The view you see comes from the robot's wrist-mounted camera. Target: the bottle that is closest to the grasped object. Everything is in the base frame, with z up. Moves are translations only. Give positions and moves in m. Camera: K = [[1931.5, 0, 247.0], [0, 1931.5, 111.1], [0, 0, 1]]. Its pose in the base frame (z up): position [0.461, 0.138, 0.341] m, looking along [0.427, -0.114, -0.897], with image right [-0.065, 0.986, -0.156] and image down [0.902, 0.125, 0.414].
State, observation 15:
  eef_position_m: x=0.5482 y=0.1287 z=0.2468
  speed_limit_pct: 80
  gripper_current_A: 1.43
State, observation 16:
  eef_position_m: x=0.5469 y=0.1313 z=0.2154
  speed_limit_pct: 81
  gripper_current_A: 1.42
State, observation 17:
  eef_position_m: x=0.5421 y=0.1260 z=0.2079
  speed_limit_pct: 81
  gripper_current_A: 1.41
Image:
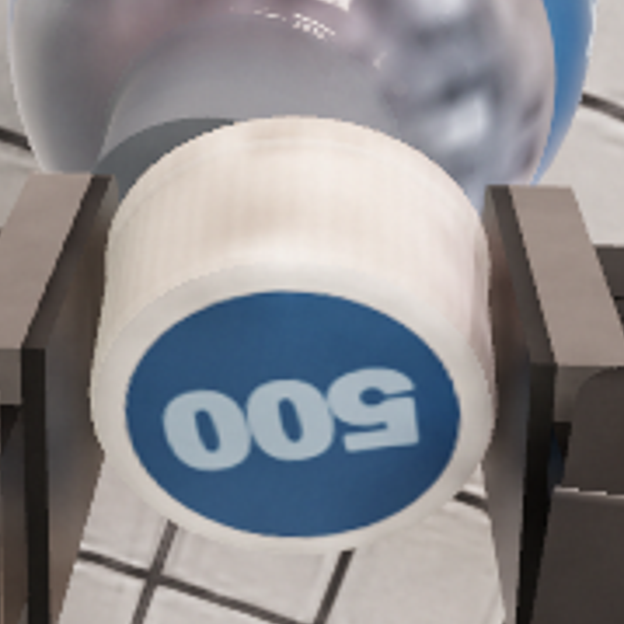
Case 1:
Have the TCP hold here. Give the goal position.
x=0.5421 y=0.1260 z=0.2079
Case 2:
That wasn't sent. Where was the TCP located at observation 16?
x=0.5469 y=0.1313 z=0.2154
